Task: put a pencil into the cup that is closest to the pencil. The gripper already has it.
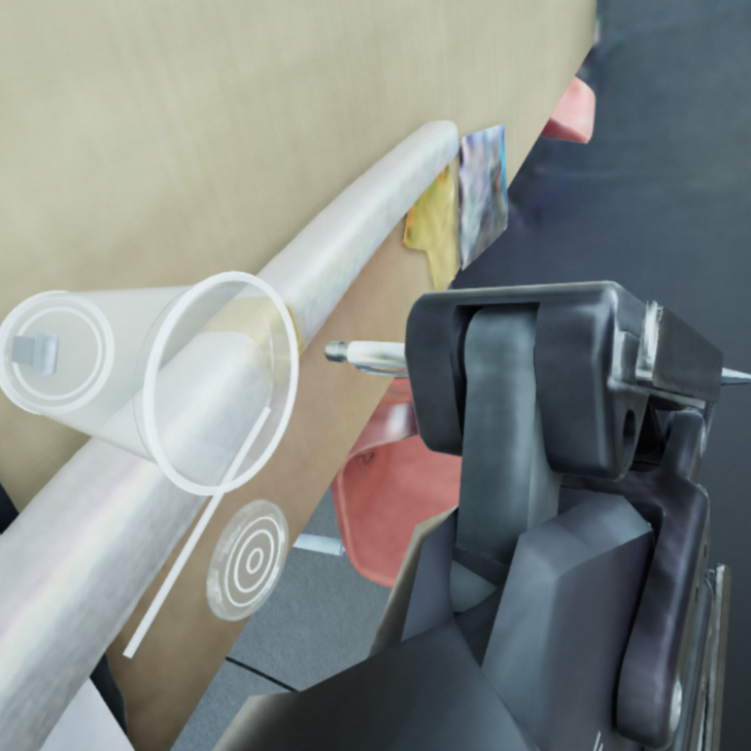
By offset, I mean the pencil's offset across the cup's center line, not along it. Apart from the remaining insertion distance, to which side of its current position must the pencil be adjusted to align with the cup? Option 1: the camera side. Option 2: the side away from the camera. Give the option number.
1
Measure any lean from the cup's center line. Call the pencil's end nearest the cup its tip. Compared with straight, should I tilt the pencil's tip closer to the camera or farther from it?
Closer to the camera.
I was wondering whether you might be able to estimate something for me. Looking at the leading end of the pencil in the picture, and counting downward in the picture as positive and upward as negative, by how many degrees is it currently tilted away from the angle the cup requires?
+2.5°
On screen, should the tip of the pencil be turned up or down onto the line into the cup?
up
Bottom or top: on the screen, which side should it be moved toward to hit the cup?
bottom
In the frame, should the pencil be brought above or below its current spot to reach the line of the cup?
Below
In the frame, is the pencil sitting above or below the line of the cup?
Above
